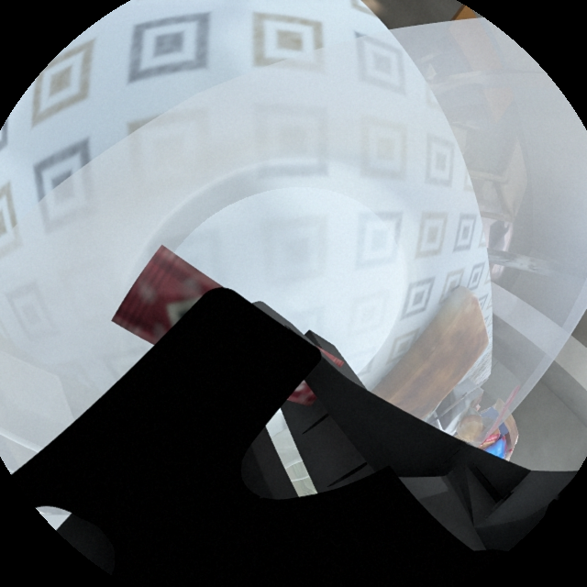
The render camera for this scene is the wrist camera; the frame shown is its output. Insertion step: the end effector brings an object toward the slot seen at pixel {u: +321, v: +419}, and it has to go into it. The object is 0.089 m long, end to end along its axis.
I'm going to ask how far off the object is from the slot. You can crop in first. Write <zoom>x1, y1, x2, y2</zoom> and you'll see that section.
<zoom>120, 220, 400, 500</zoom>
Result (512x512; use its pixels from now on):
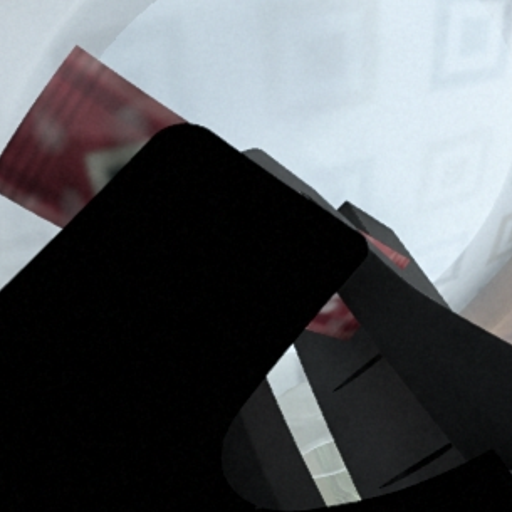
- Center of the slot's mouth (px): (368, 364)
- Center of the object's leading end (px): (379, 302)
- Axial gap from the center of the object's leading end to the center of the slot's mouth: 5 mm
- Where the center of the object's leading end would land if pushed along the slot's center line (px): (389, 305)
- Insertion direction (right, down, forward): [0.66, 0.50, 0.57]

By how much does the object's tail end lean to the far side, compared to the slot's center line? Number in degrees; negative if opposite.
0.8

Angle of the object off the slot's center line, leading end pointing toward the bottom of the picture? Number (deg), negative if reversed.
0.5

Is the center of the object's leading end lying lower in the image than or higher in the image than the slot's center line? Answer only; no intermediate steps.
Higher

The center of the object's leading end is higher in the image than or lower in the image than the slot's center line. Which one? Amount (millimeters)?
Higher, 16 mm
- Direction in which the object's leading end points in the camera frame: [0.66, 0.51, 0.55]
